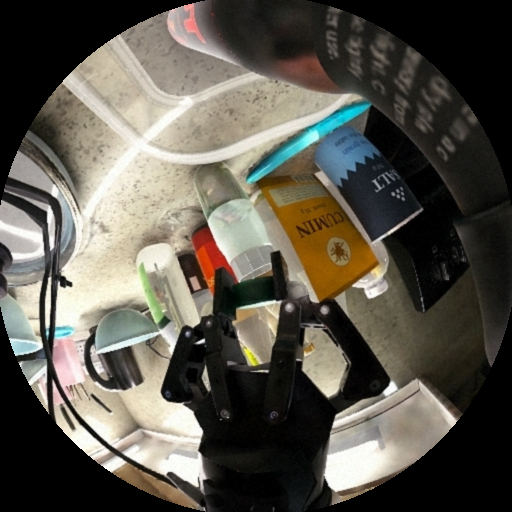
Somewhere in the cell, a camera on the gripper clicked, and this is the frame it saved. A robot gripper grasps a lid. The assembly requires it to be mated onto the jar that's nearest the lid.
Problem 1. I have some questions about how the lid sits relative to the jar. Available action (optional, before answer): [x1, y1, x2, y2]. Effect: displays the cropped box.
[220, 230, 320, 330]
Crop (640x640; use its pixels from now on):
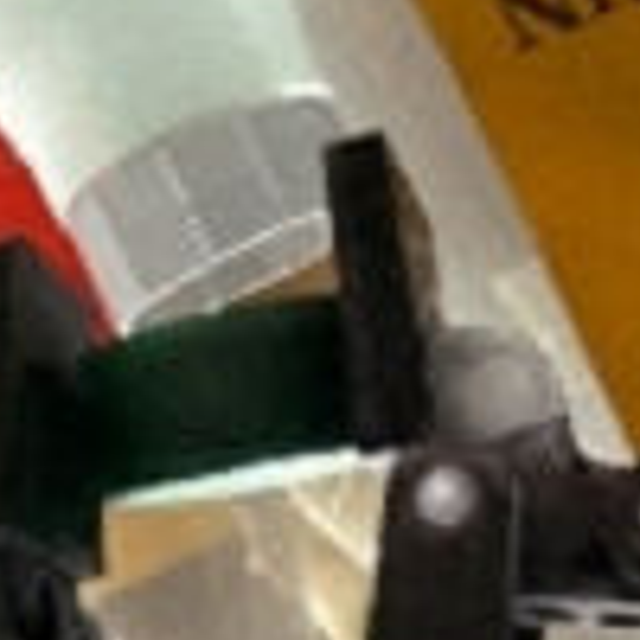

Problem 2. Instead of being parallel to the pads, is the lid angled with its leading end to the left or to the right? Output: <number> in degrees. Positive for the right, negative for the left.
-1

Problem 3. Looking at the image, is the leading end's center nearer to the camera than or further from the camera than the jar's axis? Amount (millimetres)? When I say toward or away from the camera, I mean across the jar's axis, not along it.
Hard to tell from this view: probably between 6 mm nearer and 15 mm further. A closer look or another angle would help.

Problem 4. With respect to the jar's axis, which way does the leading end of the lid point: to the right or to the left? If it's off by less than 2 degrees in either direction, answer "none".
right

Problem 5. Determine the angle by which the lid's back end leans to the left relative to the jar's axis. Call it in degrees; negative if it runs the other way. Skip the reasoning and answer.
14

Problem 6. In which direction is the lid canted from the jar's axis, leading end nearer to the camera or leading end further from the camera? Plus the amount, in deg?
6 degrees further

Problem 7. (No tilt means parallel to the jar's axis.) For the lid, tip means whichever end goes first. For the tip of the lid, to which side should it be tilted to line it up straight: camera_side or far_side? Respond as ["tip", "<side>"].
["tip", "camera_side"]

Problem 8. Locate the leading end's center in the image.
[238, 339]

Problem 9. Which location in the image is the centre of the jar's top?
[251, 269]

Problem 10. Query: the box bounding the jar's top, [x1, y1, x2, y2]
[116, 196, 382, 337]

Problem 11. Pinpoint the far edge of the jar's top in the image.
[258, 288]

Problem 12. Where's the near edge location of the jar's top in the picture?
[242, 245]

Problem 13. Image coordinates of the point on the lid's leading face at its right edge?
[402, 301]

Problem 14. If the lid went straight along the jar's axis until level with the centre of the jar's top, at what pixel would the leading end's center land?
[215, 295]

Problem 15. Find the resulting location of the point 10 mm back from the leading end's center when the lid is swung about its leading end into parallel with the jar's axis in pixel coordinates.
[274, 411]
